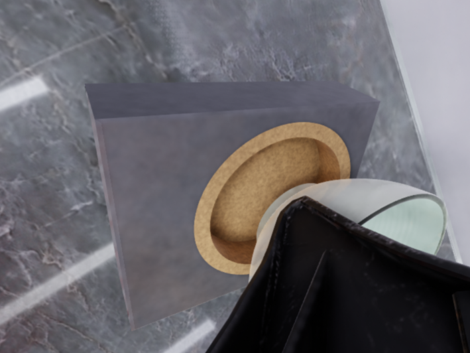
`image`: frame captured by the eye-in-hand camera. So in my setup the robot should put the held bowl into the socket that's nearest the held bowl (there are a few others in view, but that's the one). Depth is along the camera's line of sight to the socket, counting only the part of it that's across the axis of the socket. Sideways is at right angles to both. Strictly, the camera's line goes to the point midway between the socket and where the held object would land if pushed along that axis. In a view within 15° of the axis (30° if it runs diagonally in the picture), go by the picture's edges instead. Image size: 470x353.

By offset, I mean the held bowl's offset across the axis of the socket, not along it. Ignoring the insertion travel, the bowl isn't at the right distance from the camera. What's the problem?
It's too far from the camera.
